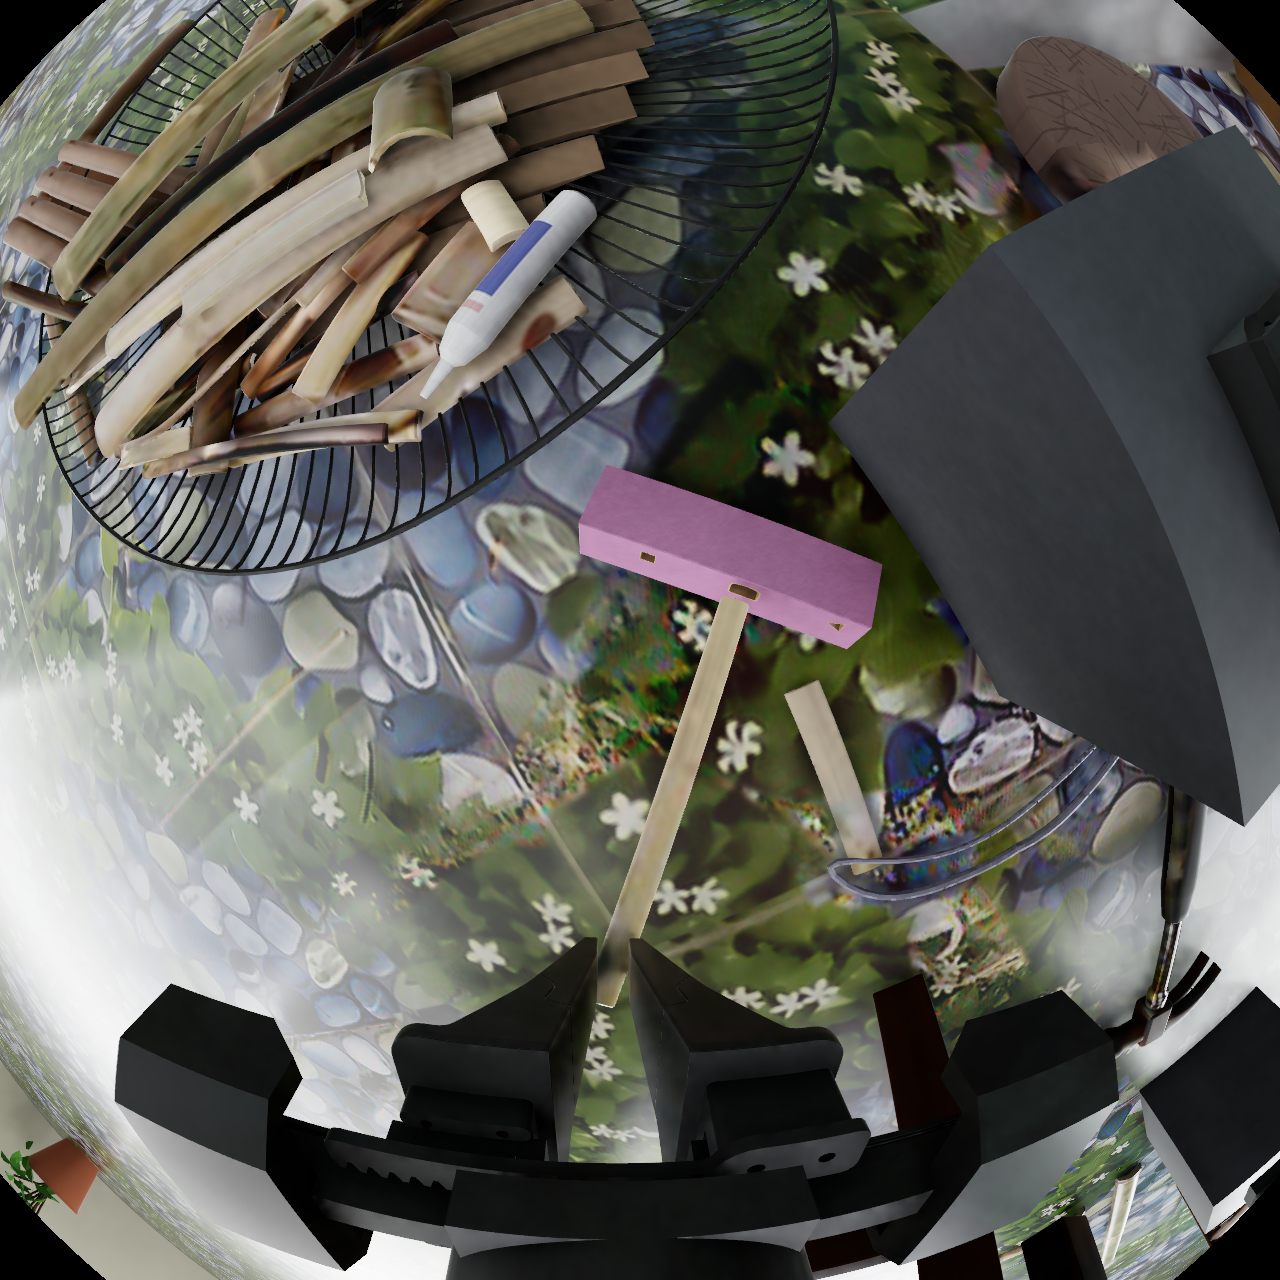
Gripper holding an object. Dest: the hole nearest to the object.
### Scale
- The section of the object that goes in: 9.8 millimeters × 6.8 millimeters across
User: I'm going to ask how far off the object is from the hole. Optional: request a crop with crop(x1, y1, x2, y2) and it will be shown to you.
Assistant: crop(660, 530, 860, 730)
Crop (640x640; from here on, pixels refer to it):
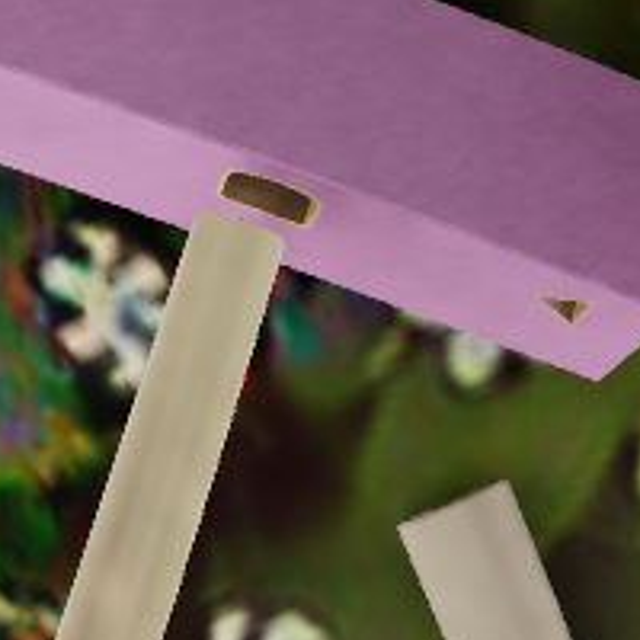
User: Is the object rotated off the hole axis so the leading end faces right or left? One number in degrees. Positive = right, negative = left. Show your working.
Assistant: Leading end at (240, 228)
30 mm back along its center line: (161, 484)
If it were straight, that would be at (159, 484)
The difference has a component of 1.6 px right
At about 9.97 px/mm, that's 1.6 / 9.97 = 0.2 mm
Its rear end leans asin(0.2 / 30) = 0° that way
Answer: 0
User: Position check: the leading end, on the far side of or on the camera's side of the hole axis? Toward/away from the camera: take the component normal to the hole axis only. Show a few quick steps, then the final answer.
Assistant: Leading end at (240, 228), hole at (269, 197)
Gap along the axis ≈ 7.9 mm
Pushed straight in, it lands at (259, 166)
Its miss has a component of 26.4 px towards the camera
Scale that way ≈ 4.36 px/mm
Offset = 26.4 / 4.36 = 6.1 mm
Answer: camera's side
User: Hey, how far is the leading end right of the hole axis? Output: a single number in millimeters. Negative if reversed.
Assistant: -2.1
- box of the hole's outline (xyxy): [220, 172, 317, 223]
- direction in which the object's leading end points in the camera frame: [0.33, -0.88, 0.35]
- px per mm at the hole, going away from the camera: 4.2
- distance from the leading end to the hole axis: 6.4 mm
